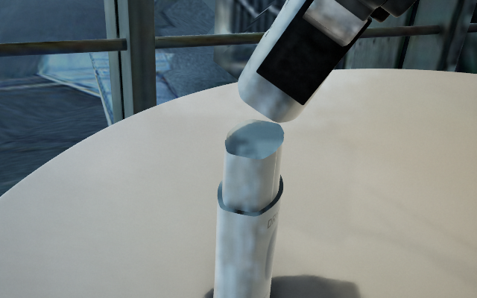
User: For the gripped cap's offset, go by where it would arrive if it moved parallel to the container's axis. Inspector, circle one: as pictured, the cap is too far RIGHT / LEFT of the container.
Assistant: Right
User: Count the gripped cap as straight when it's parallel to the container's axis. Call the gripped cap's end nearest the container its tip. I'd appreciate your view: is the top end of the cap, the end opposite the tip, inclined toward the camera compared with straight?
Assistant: Yes
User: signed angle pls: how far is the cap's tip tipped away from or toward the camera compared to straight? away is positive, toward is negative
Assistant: +3°
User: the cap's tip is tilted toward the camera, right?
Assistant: no
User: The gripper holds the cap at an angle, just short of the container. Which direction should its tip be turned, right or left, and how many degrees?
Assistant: Right, 26 degrees
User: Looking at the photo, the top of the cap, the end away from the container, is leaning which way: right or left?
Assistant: right
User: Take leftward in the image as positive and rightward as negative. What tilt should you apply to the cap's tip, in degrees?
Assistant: -26°
